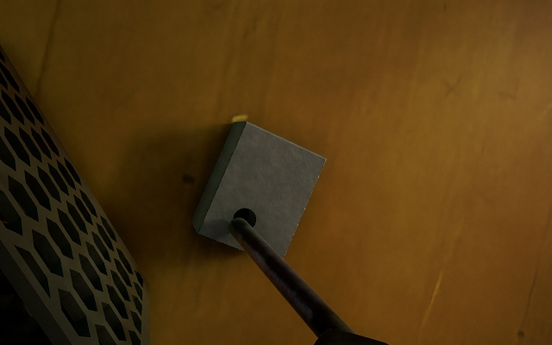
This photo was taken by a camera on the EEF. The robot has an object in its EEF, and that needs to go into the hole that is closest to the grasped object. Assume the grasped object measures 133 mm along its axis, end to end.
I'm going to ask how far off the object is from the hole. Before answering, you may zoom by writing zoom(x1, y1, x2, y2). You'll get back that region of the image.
zoom(170, 150, 270, 250)
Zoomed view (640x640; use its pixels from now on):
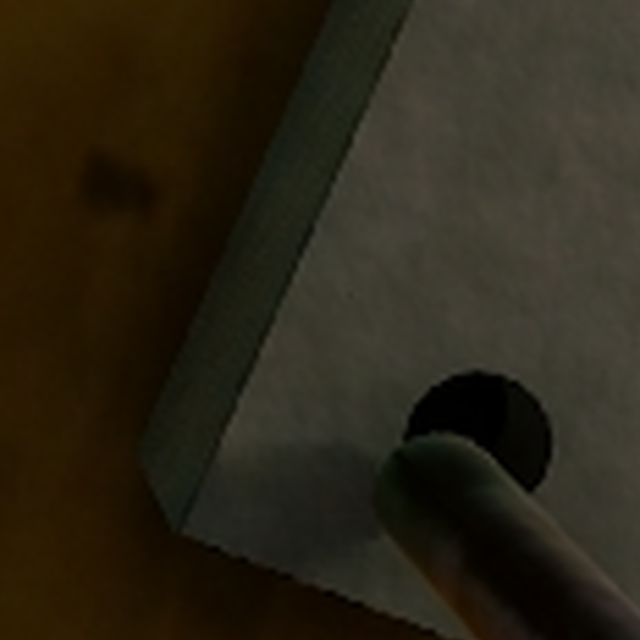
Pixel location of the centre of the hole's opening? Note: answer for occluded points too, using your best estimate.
[479, 444]
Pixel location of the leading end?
[425, 481]
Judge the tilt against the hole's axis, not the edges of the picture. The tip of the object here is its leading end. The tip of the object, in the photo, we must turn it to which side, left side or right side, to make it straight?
right
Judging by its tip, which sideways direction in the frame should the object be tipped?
Right
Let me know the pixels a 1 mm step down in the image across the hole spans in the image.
13.7
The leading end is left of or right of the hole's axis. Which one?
Left
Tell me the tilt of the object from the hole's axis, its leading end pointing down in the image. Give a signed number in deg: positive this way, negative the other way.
-10.4
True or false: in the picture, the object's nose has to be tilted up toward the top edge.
False
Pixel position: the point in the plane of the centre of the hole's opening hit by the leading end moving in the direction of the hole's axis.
[415, 471]
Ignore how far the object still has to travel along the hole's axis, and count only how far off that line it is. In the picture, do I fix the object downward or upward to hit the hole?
Fix it upward in the picture.
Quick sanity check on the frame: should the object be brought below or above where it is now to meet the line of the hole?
Above
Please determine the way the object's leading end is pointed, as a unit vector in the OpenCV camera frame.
[-0.39, -0.26, 0.88]
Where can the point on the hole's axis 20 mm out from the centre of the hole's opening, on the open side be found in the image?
[537, 498]
